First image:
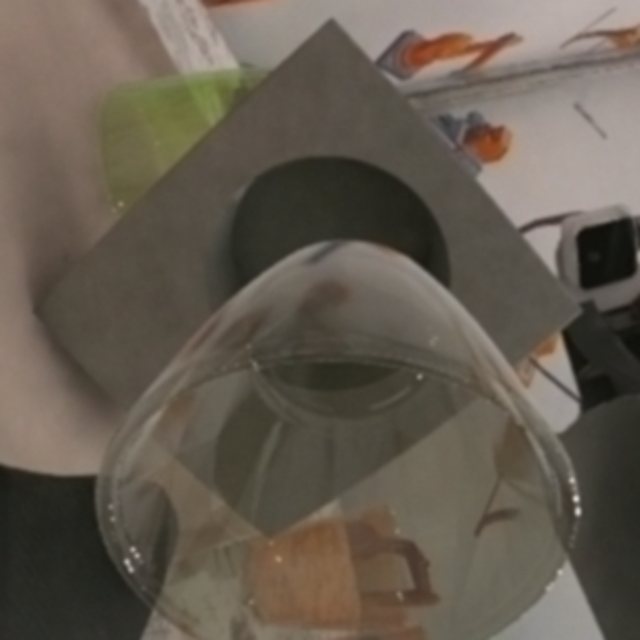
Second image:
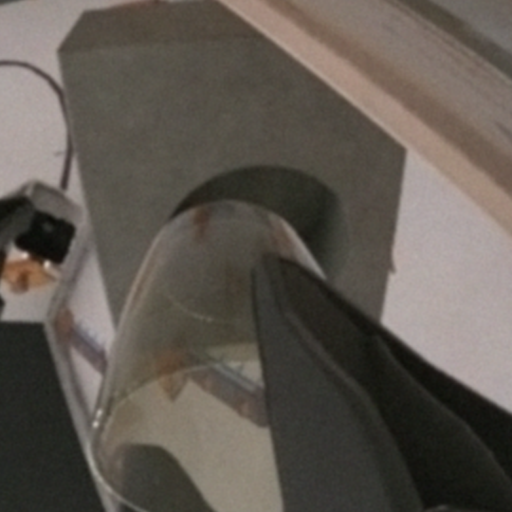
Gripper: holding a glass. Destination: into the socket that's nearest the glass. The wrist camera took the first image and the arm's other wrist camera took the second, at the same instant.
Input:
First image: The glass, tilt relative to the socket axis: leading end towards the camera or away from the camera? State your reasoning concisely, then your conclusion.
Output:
If it were straight, the glass would be seen about 23° from end-on
It's seen about 26° from end-on
Its rear end leans 26 - 23 = 3° away from the camera, so its leading end points towards the camera
Answer: towards
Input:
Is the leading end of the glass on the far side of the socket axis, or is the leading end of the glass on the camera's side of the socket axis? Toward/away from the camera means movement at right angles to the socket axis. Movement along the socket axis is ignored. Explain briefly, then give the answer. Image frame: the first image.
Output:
The first image: leading end at x=347, y=336, socket at x=326, y=280
The second image: leading end at x=226, y=268, socket at x=258, y=249
Let g be the gap along the axis, d the offset away from the first image's camera, and s the offset to the right in the first image
s ≈ 6.9 mm
In the first image it looks 13.9 mm out along the axis: 0.3 g + 0.95 d - 0.07 s = 13.9
In the second image it looks 4.2 mm out along the axis: 0.61 g - 0.64 d + 0.46 s = 4.2
Solving: g = 13.2 mm, d = 11.0 mm
Answer: far side
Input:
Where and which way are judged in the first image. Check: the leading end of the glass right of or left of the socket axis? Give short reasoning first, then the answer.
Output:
Leading end at x=347, y=336, socket at x=326, y=280
Gap along the axis ≈ 13.1 mm
Pushed straight in, it lands at x=347, y=318
Its miss has a component of 24.3 px right
Scale that way ≈ 3.52 px/mm
Offset = 24.3 / 3.52 = 6.9 mm
Answer: right
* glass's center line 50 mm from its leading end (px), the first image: x=341, y=449
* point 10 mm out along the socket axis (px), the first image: x=324, y=291
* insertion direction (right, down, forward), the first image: [0.05, -0.14, 0.99]
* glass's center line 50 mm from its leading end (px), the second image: x=233, y=375
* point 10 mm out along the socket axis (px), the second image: x=261, y=266
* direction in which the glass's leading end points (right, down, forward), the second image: [-0.09, -0.54, 0.84]
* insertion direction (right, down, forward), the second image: [-0.13, -0.57, 0.81]
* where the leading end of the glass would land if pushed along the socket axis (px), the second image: x=223, y=245
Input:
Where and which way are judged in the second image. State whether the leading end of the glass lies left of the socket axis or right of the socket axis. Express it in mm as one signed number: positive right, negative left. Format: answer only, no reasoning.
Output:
-12.2
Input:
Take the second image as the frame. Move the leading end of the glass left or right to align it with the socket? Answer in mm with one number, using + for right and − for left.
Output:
12.2
